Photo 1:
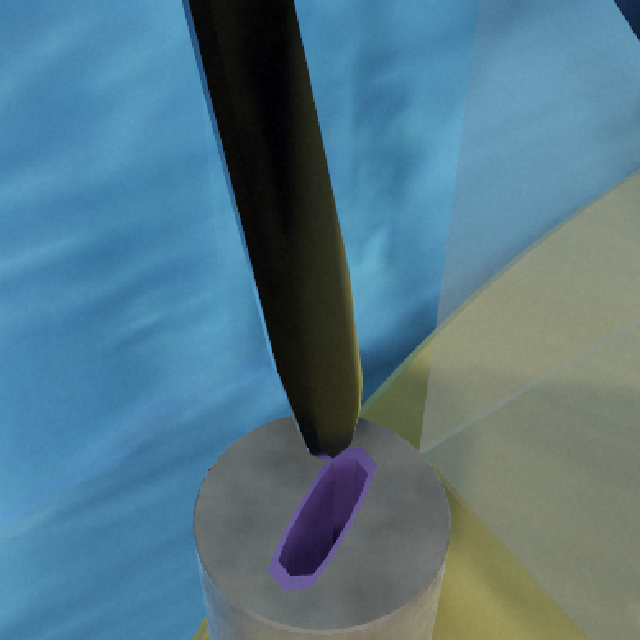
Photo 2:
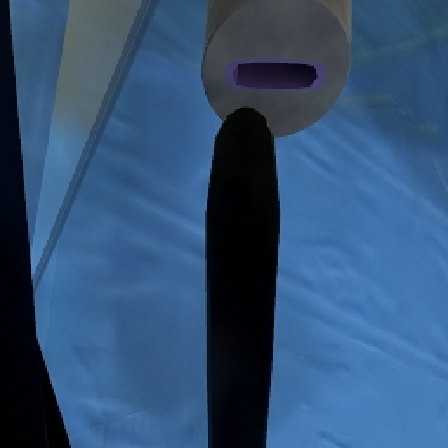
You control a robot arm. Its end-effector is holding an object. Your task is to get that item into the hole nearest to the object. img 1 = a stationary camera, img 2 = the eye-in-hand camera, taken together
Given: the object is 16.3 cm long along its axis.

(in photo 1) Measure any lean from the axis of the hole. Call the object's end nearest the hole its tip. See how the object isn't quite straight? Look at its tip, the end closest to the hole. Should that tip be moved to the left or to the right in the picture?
Left
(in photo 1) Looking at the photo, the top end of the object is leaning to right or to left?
left
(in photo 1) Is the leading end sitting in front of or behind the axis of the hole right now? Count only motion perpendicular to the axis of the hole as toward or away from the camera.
behind
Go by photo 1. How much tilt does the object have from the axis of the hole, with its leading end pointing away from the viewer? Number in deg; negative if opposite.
-3
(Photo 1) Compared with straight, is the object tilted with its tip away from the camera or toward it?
It's tilted with its tip toward the camera.
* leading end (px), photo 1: (338, 439)
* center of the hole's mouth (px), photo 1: (324, 516)
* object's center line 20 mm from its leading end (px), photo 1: (312, 311)
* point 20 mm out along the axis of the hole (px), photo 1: (325, 411)
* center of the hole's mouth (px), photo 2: (274, 75)
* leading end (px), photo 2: (246, 112)
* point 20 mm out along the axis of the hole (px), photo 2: (271, 165)
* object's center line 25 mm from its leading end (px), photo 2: (239, 240)
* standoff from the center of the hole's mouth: 7.7 mm
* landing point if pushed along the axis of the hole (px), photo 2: (247, 79)
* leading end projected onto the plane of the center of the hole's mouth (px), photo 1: (337, 478)
